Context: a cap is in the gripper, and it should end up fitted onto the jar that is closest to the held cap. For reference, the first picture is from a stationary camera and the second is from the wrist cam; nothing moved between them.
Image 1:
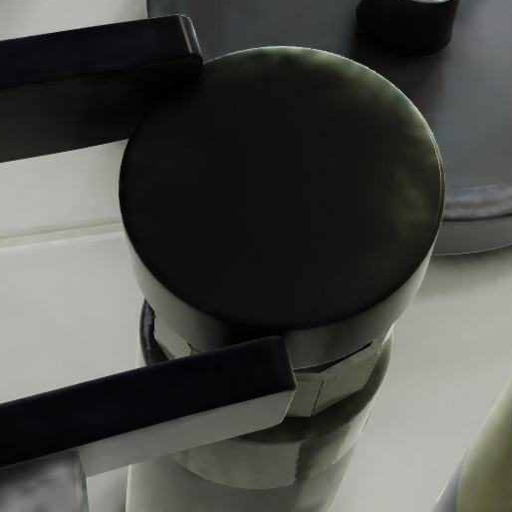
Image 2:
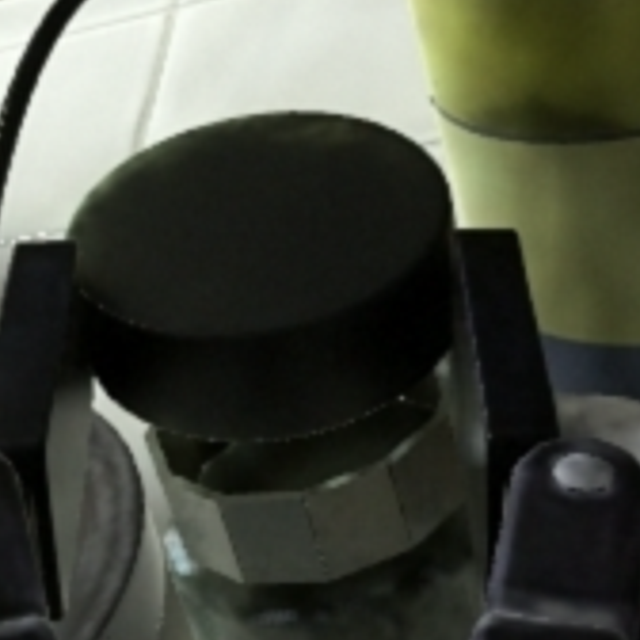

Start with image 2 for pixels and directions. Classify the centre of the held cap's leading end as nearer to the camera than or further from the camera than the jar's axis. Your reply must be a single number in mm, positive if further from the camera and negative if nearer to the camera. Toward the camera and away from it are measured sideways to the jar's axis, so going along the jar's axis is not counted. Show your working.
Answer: Image 2: lower end at [274, 315], jar at [301, 401]
Image 1: lower end at [282, 227], jar at [282, 273]
Let g be the gap along the axis, d the offset away from image 2's camera, and s the offset to the right in image 2
s ≈ -0.1 mm
In image 2 it looks 10.2 mm out along the axis: 0.86 g + 0.52 d = 10.2
In image 1 it looks -1.5 mm across the axis (right is positive): 0.79 d + 0.61 s = -1.5
Solving: g = 13.0 mm, d = -1.8 mm
Answer: -1.8
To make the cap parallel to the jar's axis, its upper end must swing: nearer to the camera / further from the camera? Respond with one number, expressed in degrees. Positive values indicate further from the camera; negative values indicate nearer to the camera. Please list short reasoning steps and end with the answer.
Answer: If it were straight, the cap would be seen about 62° from end-on
It's seen about 53° from end-on
Its upper end leans 62 - 53 = 9° nearer to the camera, so its lower end points further from the camera
Answer: +9
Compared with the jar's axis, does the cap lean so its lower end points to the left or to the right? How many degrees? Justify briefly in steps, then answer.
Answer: Lower end at [274, 315]
10 mm back along its center line: [258, 245]
If it were straight, that would be at [250, 240]
The difference has a component of 6.0 px to the right
At about 8.89 px/mm, that's 6.0 / 8.89 = 0.7 mm
Its upper end leans asin(0.7 / 10) = 4° that way, so its lower end points to the left
Answer: 4 degrees left
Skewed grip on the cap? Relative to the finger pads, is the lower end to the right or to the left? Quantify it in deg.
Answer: 8 degrees right
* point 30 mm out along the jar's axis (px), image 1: [312, 147]
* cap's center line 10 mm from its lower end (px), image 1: [284, 190]
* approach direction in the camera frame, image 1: [-0.21, 0.62, 0.76]
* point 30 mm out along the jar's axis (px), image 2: [231, 179]
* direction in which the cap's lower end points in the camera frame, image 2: [0.21, 0.85, 0.47]
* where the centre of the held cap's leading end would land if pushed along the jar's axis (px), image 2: [303, 410]
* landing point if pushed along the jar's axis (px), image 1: [270, 277]
